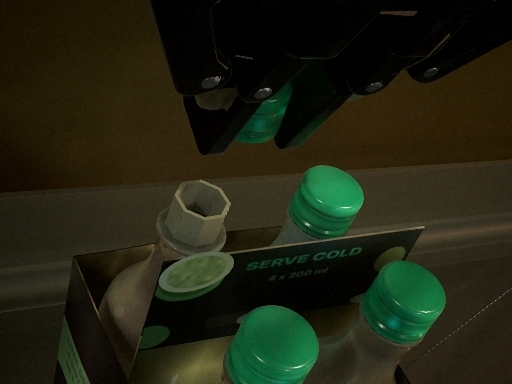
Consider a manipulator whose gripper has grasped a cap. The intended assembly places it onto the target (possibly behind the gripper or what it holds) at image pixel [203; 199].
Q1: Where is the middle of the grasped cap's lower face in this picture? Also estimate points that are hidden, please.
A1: (241,118)
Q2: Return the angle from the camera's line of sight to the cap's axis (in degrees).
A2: 54
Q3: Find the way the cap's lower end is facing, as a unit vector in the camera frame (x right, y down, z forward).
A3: [-0.28, 0.70, 0.65]
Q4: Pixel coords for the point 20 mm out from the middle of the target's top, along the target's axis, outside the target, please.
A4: (219,156)
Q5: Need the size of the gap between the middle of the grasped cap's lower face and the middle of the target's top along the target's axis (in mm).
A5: 35
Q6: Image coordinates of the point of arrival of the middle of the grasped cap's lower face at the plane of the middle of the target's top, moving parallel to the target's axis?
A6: (211,195)
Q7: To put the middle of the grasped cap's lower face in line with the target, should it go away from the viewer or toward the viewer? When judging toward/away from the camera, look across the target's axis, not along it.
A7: toward
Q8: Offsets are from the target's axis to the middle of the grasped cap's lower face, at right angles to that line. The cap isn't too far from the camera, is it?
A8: Yes, it is.
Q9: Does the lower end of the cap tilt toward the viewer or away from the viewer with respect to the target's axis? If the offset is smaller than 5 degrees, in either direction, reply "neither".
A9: neither
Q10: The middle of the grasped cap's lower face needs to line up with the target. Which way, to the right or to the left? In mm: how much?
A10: 2 mm left
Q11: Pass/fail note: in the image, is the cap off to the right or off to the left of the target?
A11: Off to the right
